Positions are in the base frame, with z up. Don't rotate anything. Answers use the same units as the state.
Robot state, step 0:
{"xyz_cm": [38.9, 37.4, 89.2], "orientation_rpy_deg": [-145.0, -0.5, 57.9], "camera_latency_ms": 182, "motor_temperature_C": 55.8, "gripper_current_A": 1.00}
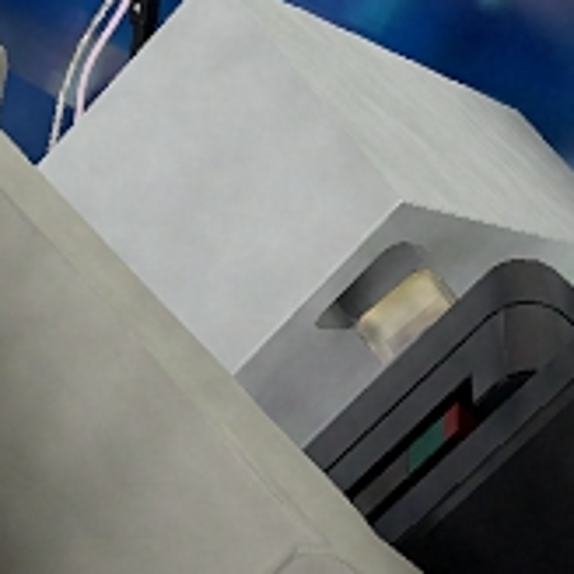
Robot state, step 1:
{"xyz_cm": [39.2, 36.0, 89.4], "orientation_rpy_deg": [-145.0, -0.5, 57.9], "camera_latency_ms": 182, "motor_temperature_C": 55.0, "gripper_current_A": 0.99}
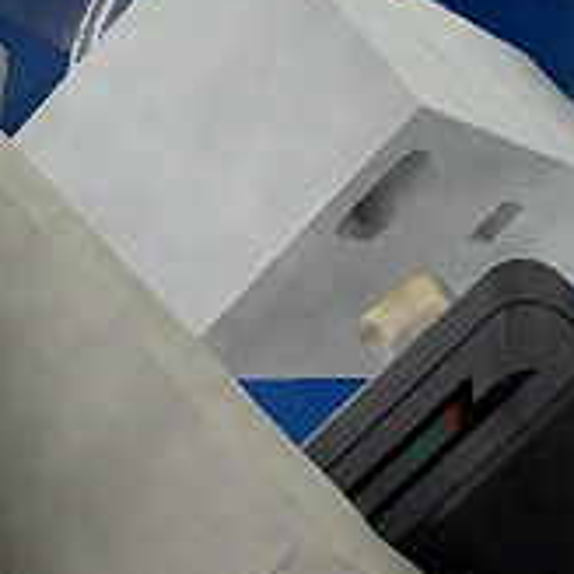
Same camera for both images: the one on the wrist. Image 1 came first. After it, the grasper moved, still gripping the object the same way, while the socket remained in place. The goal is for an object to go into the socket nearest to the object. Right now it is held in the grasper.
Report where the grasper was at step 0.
[38.9, 37.4, 89.2]
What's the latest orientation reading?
[-145.0, -0.5, 57.9]
